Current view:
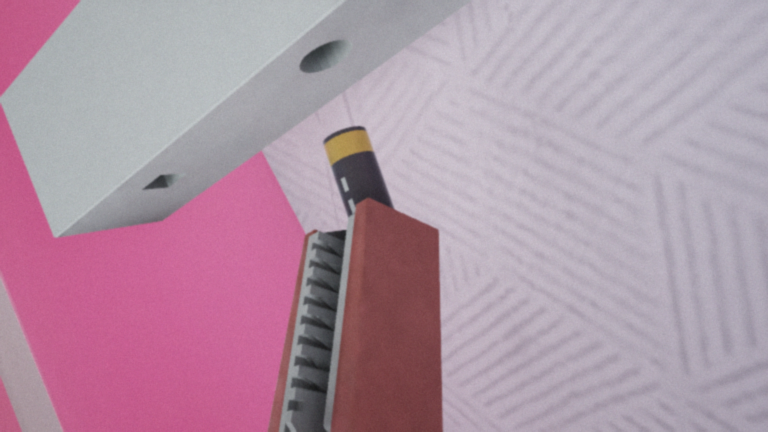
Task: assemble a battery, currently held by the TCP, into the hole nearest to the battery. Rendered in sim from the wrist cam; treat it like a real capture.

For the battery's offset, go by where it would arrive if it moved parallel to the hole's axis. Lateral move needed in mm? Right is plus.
3.9 mm

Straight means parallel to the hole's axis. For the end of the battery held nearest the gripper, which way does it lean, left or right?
left

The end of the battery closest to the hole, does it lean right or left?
It leans right.

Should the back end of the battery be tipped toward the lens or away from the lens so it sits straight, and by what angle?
Away from the lens, 4°

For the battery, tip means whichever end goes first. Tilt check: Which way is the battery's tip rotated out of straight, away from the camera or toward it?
The tip is rotated 4° away from the camera.

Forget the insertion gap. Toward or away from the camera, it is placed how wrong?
Too much toward the camera

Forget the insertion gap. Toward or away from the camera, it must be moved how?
Away from the camera

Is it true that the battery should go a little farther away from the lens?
Yes
